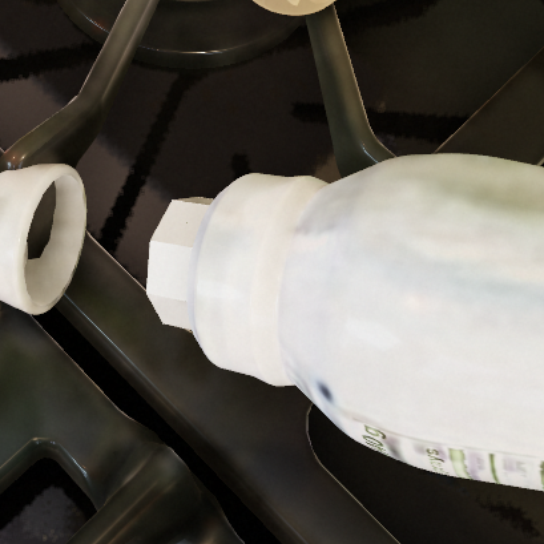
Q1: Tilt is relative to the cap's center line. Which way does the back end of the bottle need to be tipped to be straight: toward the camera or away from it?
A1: The back end needs to be tipped away from the camera.
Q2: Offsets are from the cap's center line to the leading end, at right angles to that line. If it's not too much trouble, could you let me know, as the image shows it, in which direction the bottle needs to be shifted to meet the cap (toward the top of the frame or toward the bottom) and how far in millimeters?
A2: Toward the bottom of the frame, 1.5 mm
